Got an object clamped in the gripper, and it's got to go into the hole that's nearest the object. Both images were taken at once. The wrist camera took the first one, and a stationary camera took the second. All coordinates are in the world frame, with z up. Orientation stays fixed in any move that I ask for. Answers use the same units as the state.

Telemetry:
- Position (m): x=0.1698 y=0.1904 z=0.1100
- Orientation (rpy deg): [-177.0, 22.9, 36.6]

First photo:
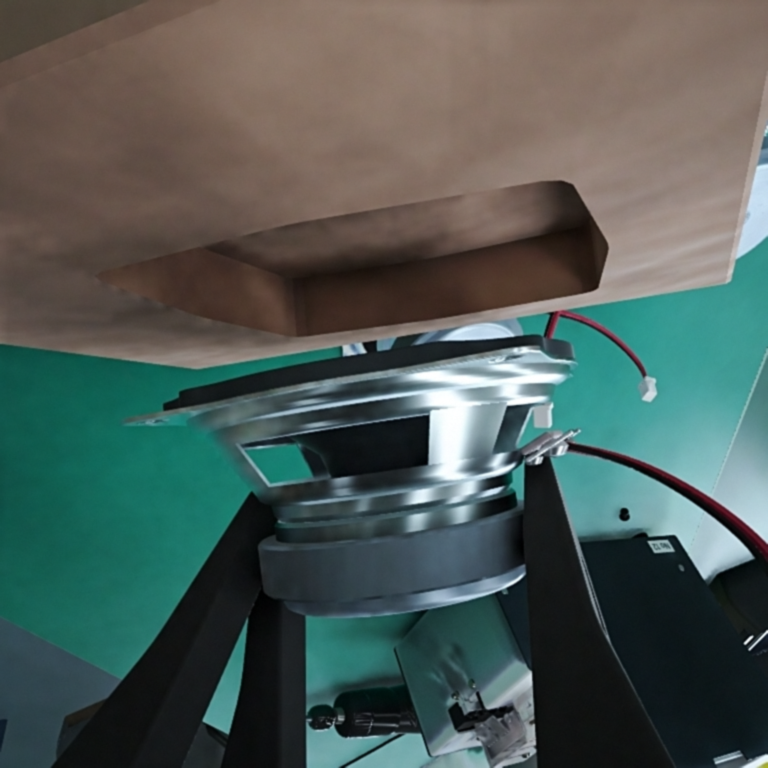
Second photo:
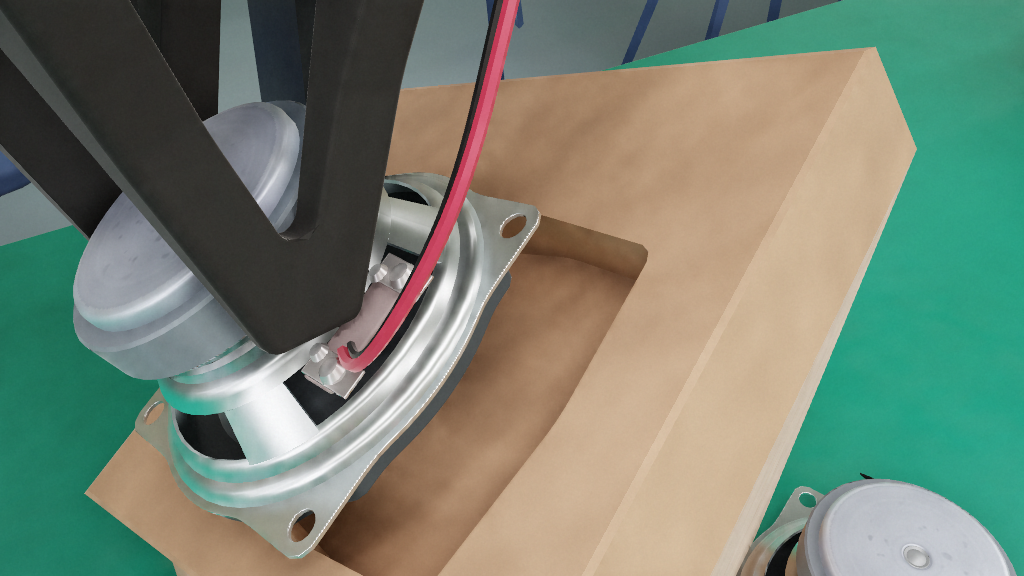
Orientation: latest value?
[-177.0, 22.9, 36.6]
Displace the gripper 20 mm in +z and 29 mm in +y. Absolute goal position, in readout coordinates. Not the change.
x=0.1698 y=0.2194 z=0.1300
